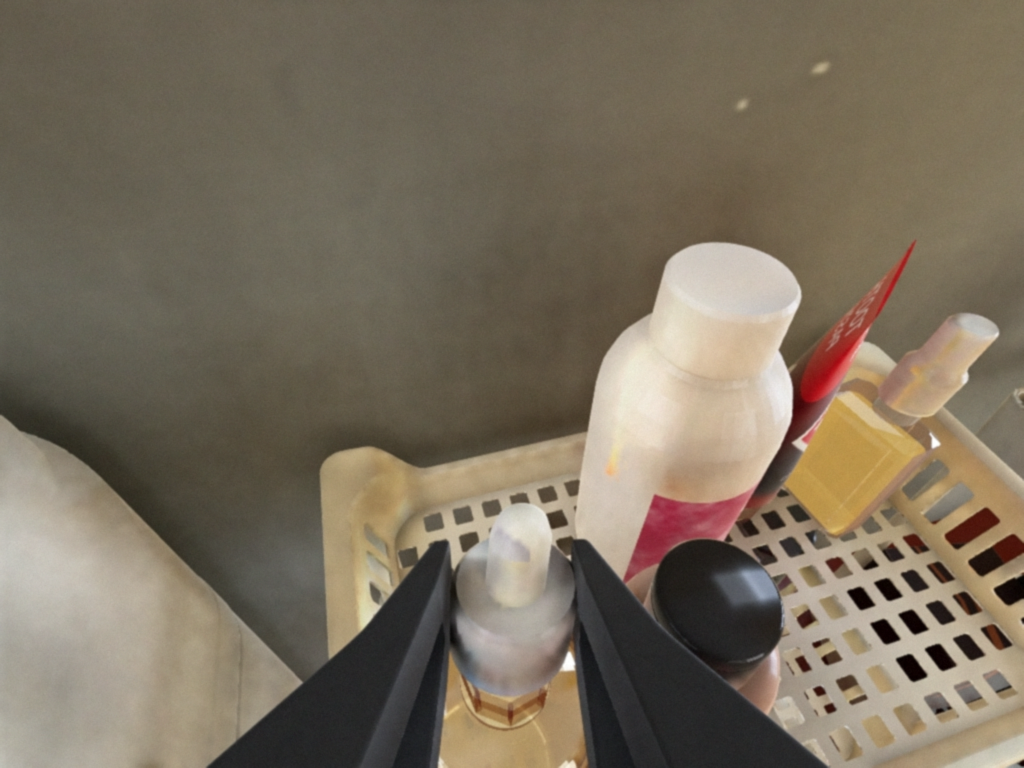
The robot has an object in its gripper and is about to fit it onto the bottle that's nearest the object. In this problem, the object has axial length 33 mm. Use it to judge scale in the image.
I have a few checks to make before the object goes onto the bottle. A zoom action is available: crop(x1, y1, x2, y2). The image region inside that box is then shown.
crop(360, 418, 710, 768)
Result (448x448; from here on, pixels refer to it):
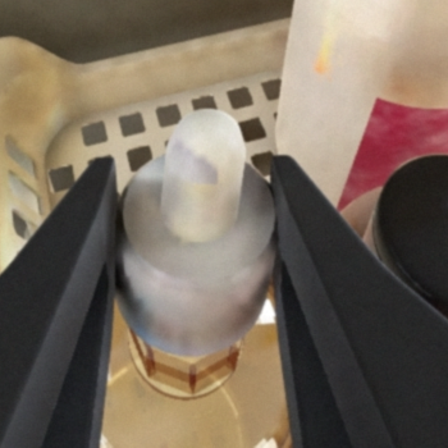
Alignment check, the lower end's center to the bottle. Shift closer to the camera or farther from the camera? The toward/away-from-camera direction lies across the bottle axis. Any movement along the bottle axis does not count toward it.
closer
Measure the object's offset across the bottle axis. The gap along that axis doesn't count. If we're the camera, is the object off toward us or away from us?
away from us
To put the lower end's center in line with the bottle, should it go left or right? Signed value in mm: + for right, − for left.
-0.5
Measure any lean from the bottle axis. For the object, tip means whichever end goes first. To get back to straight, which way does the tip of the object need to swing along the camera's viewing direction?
Away from the camera
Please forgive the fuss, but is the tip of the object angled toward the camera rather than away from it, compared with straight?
Yes
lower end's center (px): [191, 274]
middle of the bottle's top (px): [188, 302]
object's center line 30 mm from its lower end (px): [191, 150]
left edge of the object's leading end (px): [113, 274]
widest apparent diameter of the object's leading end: 156 px
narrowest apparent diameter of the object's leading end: 149 px
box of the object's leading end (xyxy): [113, 207, 268, 356]
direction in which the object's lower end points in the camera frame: [0.00, 0.82, 0.57]
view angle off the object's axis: 30 deg
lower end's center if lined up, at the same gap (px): [188, 295]
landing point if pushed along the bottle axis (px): [191, 281]
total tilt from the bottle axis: 11 deg
